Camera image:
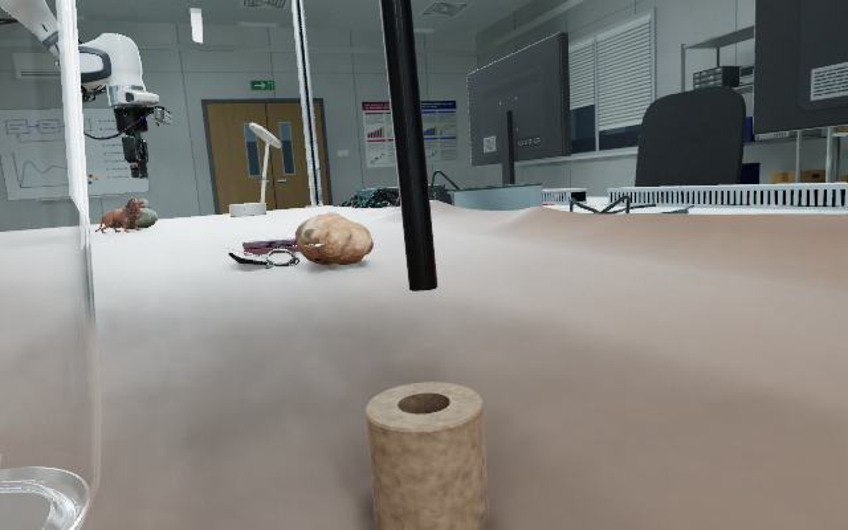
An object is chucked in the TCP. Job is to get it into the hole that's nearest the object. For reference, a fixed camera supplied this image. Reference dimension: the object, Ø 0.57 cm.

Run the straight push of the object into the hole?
Yes. It's lined up and straight, so push it straight in.
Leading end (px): (423, 287)
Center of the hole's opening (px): (423, 403)
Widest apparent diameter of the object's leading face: 29 px
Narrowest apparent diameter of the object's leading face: 6 px
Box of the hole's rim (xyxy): [397, 393, 450, 414]
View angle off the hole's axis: 67°
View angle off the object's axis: 78°
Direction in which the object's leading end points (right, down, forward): [0.10, 0.98, 0.17]
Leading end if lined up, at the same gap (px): (415, 287)
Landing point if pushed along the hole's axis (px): (431, 403)
